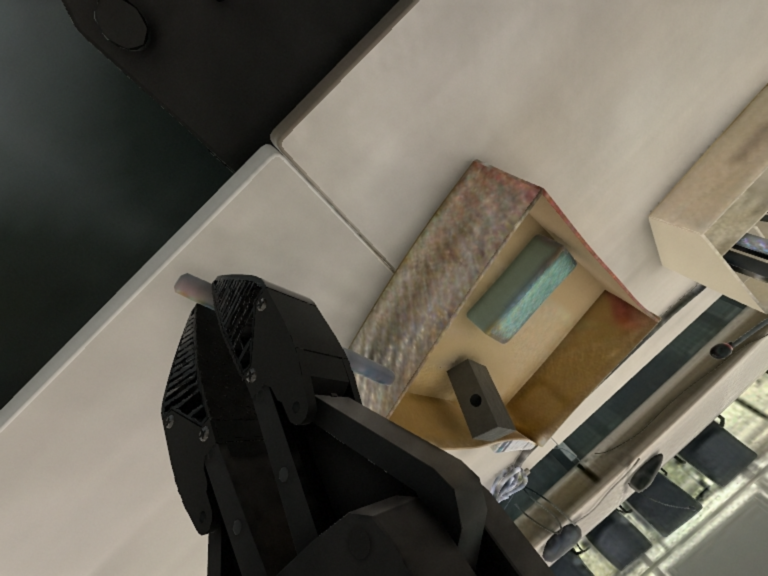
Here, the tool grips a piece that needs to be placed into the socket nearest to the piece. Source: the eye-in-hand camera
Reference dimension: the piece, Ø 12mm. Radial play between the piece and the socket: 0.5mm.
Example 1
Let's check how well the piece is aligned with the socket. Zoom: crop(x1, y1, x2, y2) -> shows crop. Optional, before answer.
crop(320, 280, 510, 470)
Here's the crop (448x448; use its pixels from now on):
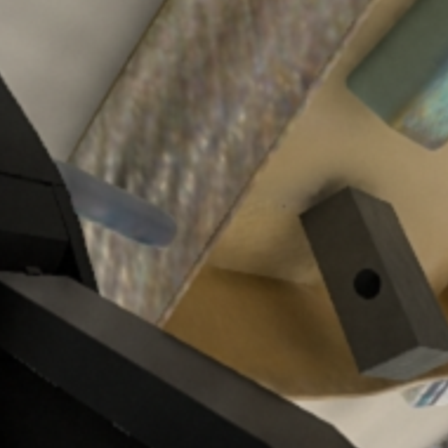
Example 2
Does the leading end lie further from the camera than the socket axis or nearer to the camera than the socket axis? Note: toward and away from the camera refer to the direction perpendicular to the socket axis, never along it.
Nearer
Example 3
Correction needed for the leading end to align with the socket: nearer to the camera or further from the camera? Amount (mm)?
Further, 9.1 mm
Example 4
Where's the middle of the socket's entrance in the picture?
[367, 283]
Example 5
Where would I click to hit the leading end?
[166, 232]
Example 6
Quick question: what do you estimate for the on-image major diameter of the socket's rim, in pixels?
31 px
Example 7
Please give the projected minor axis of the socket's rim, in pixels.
27 px
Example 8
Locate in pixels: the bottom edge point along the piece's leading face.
[160, 250]
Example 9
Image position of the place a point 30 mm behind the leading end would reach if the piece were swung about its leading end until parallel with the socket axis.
[95, 212]
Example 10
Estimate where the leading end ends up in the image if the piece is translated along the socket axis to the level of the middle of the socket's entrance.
[385, 294]
